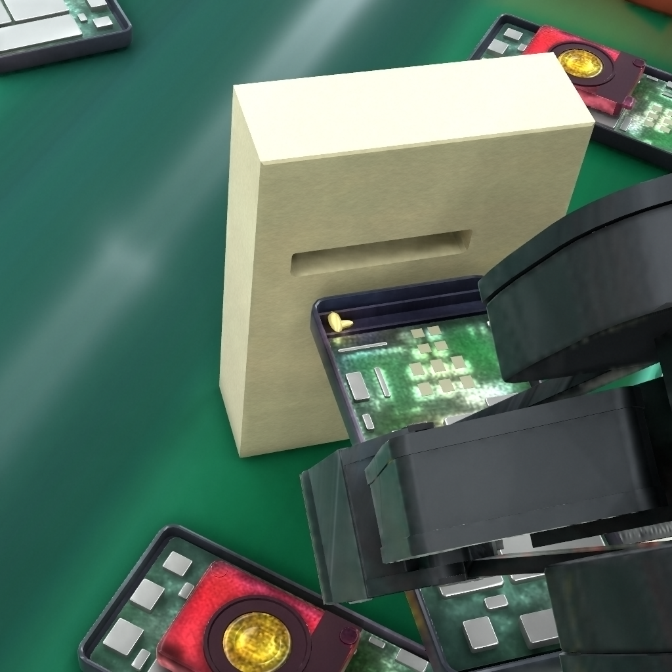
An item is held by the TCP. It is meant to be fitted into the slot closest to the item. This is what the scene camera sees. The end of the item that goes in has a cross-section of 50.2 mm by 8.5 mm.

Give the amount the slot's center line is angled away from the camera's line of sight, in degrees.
50

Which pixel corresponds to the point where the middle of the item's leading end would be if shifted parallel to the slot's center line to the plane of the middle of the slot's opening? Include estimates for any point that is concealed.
(381, 254)

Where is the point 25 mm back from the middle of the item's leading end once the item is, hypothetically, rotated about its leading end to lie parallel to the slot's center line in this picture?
(428, 368)

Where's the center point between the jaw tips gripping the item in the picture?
(489, 510)

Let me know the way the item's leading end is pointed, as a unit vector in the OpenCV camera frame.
[-0.27, -0.71, 0.65]

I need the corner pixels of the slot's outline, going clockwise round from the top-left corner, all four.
(292, 253), (473, 228), (467, 252), (289, 277)

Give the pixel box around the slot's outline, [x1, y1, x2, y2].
[289, 228, 473, 277]

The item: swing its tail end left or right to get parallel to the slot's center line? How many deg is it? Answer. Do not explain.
1 deg left

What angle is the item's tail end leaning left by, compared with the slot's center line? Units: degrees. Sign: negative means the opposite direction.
-1

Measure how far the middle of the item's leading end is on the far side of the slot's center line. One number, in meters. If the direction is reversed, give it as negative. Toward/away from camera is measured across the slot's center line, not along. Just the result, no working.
0.000

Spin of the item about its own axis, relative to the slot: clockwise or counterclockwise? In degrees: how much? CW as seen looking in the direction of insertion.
0 deg

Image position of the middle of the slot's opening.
(382, 253)

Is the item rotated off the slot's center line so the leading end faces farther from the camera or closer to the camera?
farther

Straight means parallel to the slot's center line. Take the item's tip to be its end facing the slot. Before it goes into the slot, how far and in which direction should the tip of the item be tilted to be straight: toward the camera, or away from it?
3° toward the camera

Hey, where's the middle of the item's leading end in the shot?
(398, 295)
